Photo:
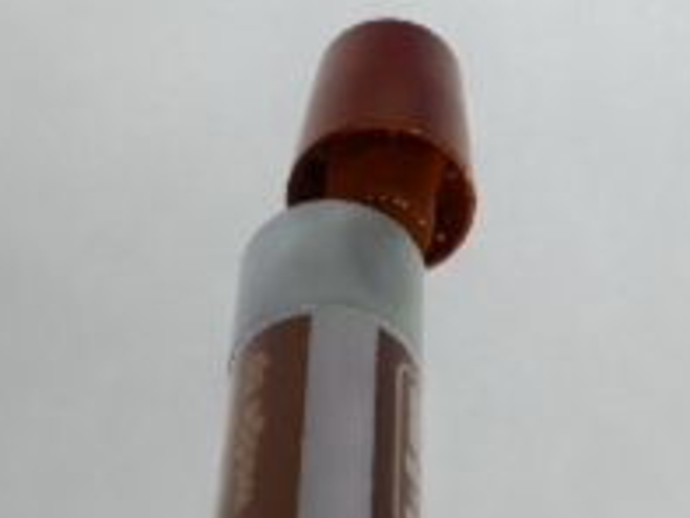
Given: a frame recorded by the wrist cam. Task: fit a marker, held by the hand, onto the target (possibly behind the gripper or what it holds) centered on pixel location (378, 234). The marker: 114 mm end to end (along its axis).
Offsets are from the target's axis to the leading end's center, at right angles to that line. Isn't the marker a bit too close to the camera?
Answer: No
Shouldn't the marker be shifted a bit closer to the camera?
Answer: Yes
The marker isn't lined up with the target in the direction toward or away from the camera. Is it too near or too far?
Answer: Too far
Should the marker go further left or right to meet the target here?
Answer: right
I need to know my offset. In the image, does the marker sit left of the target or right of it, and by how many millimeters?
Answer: Left of it, 4 mm
